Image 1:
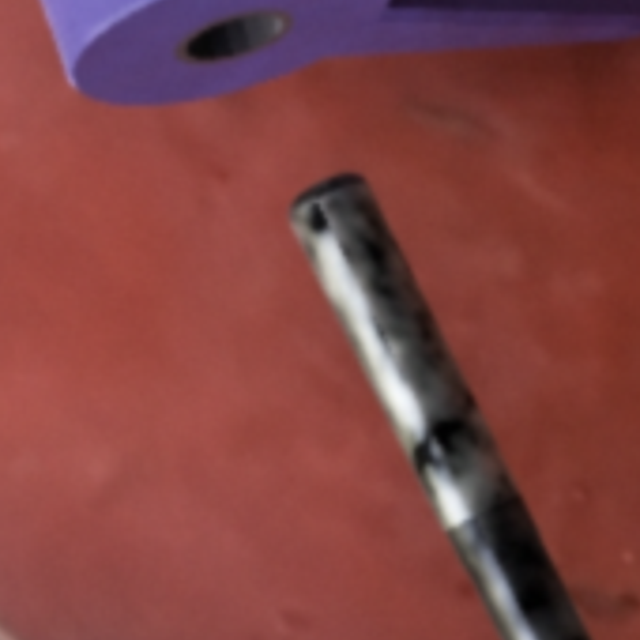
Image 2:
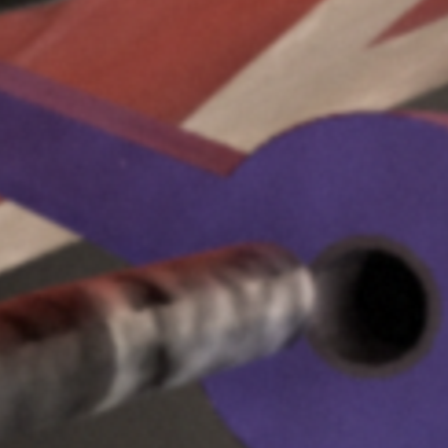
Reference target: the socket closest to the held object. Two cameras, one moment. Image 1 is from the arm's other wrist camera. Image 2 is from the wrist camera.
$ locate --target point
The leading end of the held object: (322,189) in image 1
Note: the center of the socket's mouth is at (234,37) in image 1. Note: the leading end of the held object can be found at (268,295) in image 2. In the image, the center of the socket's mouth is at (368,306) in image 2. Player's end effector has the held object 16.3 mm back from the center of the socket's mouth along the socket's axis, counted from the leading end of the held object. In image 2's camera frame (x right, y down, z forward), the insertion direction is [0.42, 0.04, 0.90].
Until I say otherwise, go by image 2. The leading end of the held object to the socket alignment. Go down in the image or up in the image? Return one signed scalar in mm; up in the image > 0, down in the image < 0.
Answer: -2
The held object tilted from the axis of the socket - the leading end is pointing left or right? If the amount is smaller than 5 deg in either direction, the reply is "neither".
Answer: right
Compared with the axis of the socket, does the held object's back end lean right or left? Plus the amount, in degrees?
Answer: left, 8 deg
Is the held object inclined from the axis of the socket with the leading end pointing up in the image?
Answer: yes
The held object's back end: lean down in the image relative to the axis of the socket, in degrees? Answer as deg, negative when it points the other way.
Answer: 3
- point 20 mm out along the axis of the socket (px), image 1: (298,228)
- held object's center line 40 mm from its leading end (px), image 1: (493,533)
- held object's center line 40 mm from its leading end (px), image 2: (41,359)
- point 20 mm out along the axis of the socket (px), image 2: (312,323)
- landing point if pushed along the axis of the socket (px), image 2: (317,284)
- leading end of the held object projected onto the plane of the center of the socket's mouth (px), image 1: (271,37)
